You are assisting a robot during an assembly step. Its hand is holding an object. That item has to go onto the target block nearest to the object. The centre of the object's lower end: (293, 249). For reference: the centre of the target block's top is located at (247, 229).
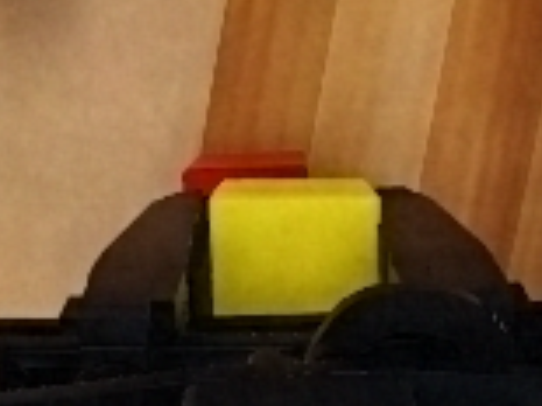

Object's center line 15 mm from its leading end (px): (294, 263)
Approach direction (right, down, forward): [-0.07, -0.13, 0.99]
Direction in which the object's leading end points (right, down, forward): [-0.08, -0.07, 0.99]
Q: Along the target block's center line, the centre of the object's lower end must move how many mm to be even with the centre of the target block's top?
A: Unclear when looking along the axis: probably 22 to 44 mm. A look from the side would settle it.
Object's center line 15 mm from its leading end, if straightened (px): (293, 268)
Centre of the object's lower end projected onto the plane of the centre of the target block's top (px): (293, 223)
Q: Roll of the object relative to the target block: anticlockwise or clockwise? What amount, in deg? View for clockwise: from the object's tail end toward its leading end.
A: Clockwise, 2°
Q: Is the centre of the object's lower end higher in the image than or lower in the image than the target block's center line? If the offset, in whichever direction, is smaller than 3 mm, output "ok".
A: ok
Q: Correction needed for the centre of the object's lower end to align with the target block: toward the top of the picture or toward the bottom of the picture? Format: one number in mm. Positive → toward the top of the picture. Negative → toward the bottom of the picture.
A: -1
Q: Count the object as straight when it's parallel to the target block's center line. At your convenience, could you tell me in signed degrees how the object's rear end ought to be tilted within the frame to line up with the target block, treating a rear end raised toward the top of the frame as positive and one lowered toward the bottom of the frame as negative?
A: -4°
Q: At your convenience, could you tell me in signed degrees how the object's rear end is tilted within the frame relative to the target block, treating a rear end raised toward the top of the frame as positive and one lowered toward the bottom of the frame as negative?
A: +4°
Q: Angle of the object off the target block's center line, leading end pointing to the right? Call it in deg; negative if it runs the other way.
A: -1
